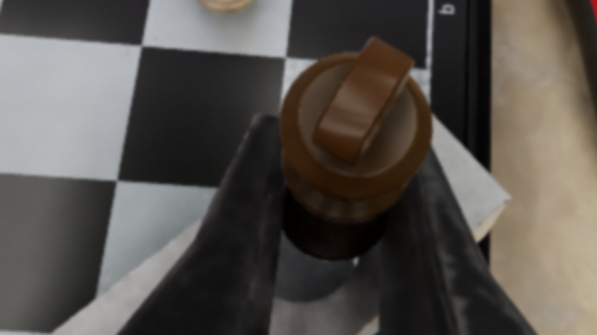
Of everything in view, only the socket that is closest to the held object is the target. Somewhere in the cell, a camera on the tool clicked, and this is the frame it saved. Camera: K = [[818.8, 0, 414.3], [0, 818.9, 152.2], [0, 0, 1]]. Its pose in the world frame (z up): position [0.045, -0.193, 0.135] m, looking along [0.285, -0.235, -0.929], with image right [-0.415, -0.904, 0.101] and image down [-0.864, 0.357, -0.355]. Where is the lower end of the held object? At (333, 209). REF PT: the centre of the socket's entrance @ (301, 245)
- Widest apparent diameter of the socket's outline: 117 px
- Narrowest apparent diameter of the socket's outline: 111 px
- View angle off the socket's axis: 15 degrees
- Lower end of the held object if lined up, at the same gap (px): (300, 228)
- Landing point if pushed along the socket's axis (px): (332, 227)
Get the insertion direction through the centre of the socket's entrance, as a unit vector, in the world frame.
[0.00, 0.00, -1.00]
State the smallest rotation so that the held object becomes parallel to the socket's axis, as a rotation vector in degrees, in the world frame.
[-1, 5, 0]
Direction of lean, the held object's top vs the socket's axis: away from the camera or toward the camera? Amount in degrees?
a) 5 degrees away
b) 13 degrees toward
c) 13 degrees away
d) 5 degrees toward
d
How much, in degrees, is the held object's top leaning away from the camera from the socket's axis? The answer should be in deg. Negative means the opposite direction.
-5
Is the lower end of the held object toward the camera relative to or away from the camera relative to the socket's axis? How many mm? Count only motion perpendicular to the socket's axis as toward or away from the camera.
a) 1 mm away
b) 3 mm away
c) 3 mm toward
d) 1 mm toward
b
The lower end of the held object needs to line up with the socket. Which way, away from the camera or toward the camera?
Toward
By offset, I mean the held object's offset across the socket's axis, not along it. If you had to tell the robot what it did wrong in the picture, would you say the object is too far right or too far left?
I'd say it's too far right.
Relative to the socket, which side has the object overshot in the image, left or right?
Right
